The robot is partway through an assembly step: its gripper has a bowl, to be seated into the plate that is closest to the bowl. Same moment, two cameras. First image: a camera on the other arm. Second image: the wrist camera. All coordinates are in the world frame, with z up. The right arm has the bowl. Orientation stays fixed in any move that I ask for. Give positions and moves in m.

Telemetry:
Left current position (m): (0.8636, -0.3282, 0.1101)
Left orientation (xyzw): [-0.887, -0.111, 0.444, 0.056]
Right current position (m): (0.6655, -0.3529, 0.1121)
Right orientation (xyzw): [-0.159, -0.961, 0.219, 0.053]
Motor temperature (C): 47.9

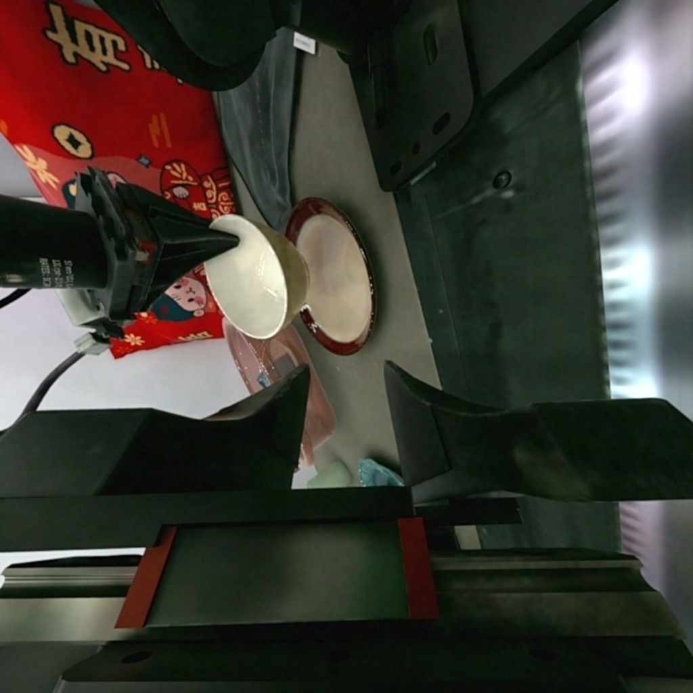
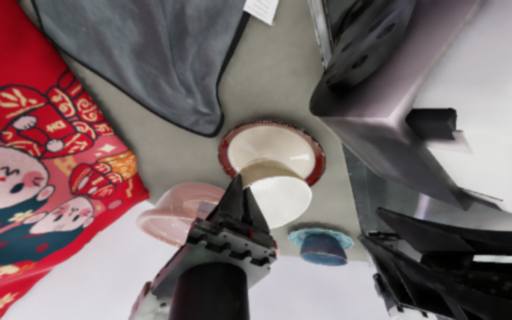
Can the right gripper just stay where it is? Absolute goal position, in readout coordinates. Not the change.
(0.6655, -0.3529, 0.1121)
